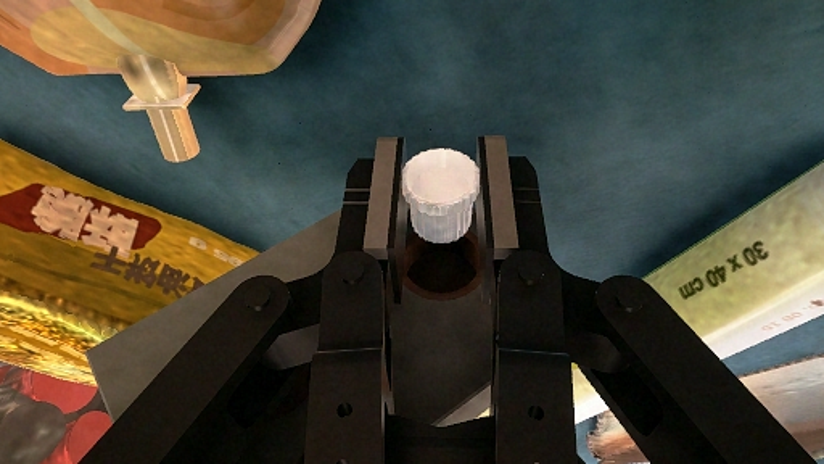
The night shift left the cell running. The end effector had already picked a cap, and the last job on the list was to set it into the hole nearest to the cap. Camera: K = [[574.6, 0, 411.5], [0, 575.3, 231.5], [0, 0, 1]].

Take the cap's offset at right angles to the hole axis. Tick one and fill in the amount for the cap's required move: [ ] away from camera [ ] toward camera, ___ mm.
Toward camera, 4.9 mm
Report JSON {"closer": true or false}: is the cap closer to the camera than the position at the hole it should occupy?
{"closer": false}
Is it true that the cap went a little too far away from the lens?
Yes
